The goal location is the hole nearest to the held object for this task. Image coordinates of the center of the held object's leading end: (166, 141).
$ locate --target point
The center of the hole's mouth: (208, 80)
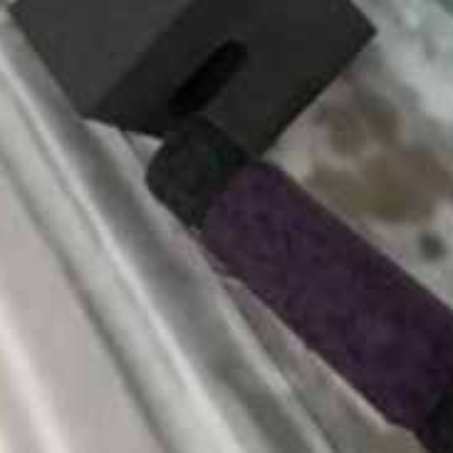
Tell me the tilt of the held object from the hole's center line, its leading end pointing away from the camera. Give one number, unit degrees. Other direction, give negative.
-7.5
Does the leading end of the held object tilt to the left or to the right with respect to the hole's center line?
left
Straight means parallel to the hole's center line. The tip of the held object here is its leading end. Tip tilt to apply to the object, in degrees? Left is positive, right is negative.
-10.3°
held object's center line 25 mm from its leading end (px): (267, 230)
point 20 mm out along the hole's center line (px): (272, 153)
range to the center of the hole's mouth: 15.8 cm
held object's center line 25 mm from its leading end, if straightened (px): (247, 247)
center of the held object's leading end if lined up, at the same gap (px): (222, 96)
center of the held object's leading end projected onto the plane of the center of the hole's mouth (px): (153, 124)
